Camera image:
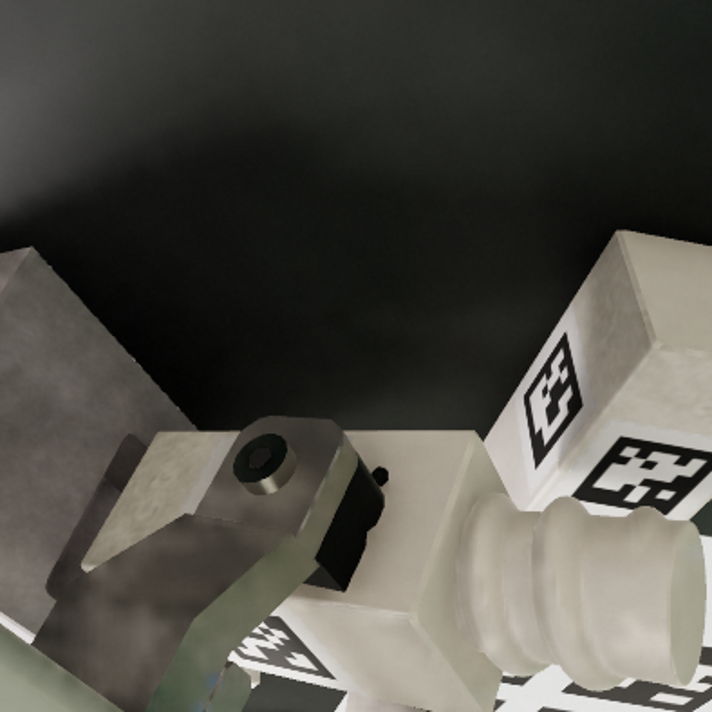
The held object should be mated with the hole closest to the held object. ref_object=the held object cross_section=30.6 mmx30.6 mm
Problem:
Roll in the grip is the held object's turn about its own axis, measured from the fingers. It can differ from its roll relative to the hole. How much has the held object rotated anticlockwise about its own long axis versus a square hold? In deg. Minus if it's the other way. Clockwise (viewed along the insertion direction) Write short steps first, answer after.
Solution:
Across its leading end, its midline runs from (126,611) to (198,478)
Square in the fingers, that would run from (128,612) to (197,476)
So it's rolled about 2° clockwise
Answer: -2

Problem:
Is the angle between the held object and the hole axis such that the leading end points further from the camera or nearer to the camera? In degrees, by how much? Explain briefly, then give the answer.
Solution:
Leading end at (164,541)
50 mm back along its center line: (403,569)
If it were straight, that would be at (404,574)
The difference has a component of 1.1 px nearer to the camera
At about 3.19 px/mm, that's 1.1 / 3.19 = 0.3 mm
Its back end leans asin(0.3 / 50) = 0° that way
Answer: 0 degrees

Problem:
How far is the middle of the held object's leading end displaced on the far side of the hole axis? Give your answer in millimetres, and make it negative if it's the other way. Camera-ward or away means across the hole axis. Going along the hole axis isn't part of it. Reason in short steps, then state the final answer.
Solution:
Leading end at (164,541), hole at (141,552)
Gap along the axis ≈ 3.4 mm
Pushed straight in, it lands at (151,539)
Its miss has a component of 7.5 px further from the camera
Scale that way ≈ 3.72 px/mm
Offset = 7.5 / 3.72 = 2.0 mm
Answer: 2.0

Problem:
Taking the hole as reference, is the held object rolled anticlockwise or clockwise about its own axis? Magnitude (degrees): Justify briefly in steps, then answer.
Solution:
Across its leading end, its midline runs from (126,611) to (198,478)
Matched to the hole, that would run from (129,613) to (195,475)
So it's rolled about 4° clockwise
Answer: clockwise, 4 degrees

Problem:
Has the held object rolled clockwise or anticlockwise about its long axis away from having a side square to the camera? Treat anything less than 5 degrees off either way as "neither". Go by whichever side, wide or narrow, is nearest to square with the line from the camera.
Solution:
clockwise

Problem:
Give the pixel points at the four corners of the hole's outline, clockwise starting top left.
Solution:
(128,429), (222,523), (154,671), (41,589)

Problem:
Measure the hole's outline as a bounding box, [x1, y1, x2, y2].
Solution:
[41, 429, 222, 671]

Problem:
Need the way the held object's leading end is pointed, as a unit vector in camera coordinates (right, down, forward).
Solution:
[-0.76, 0.00, 0.65]
